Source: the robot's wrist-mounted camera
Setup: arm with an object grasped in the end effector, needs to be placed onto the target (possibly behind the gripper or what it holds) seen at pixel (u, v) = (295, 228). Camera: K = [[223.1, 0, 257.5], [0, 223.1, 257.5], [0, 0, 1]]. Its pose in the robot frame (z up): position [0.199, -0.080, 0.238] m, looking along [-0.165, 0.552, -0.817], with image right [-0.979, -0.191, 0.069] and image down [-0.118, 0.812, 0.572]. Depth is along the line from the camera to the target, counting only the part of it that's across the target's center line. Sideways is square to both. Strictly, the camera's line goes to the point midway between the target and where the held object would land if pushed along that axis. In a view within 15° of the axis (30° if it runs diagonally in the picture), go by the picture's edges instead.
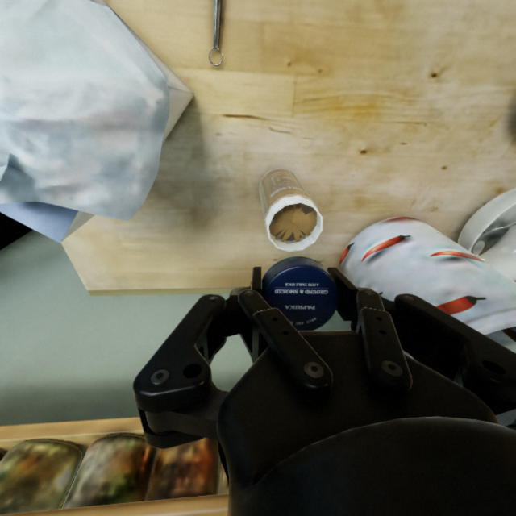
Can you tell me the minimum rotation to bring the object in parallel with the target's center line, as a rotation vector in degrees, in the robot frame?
[-15, -6, 0]
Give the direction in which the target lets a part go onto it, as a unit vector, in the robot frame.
[0.00, 0.00, -1.00]
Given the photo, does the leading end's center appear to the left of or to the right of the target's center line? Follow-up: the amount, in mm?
left, 15.2 mm
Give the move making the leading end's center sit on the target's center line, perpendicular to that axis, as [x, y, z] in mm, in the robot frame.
[-0.6, -27.4, 0.0]
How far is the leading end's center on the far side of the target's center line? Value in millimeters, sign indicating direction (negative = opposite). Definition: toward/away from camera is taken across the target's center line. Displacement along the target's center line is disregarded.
22.8
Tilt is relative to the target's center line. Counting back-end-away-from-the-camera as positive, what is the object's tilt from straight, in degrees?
-16 degrees
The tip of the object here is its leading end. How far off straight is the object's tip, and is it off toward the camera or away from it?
16°, away from the camera
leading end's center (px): x=296, y=290
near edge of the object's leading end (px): x=283, y=258
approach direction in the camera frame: [-0.07, -0.57, 0.82]
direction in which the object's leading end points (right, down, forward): [-0.02, -0.33, 0.95]
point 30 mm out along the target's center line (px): x=303, y=248
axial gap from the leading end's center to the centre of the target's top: 43.8 mm
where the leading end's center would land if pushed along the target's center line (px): x=285, y=255
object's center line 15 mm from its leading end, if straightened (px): x=300, y=306
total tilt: 16°
